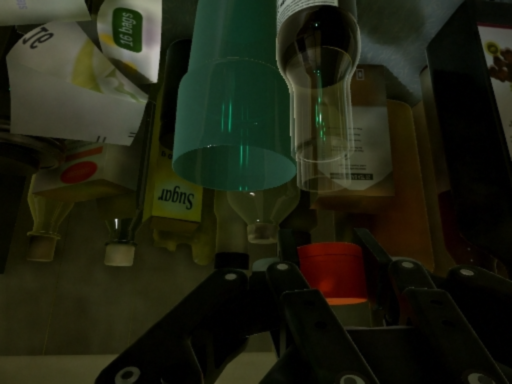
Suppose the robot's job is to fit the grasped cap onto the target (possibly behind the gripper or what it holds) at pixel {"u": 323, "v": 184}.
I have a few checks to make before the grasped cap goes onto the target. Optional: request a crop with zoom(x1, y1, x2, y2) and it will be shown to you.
zoom(230, 130, 440, 340)
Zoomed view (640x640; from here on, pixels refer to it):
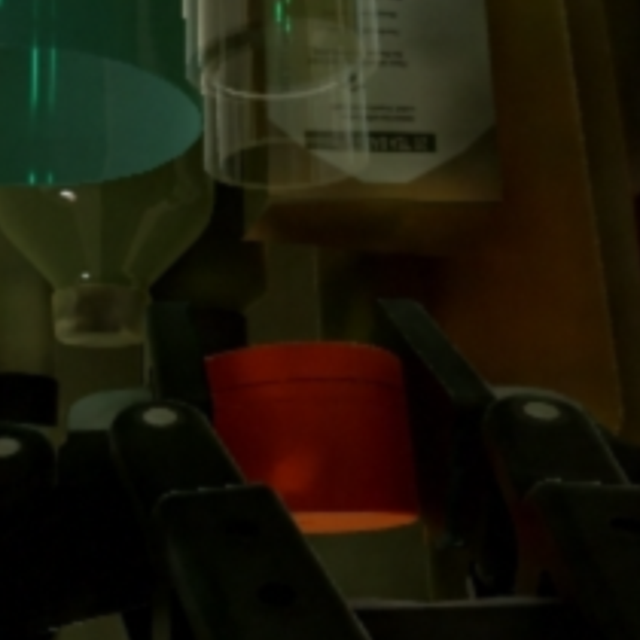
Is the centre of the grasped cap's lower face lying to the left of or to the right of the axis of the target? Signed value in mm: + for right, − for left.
-0.4
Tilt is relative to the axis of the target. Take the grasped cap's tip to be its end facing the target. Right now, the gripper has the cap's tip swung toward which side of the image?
Left
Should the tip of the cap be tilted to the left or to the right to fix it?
The tip should be tilted to the right.
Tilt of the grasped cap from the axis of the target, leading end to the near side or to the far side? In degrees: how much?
5° to the far side
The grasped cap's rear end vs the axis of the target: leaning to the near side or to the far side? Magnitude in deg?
5° to the near side
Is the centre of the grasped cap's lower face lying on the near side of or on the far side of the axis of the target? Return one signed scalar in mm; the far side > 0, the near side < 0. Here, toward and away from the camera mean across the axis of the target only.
-0.3
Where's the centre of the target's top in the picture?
(285, 164)
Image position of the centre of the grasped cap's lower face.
(292, 368)
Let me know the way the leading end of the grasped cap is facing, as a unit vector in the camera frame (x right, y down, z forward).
[-0.01, -0.92, 0.40]
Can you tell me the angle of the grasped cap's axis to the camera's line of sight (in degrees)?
77
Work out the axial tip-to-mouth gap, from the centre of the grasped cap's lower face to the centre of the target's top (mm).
32.7
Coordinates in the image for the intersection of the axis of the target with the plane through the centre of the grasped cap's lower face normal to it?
(294, 368)
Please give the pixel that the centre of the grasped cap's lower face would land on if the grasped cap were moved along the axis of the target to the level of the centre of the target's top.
(282, 164)
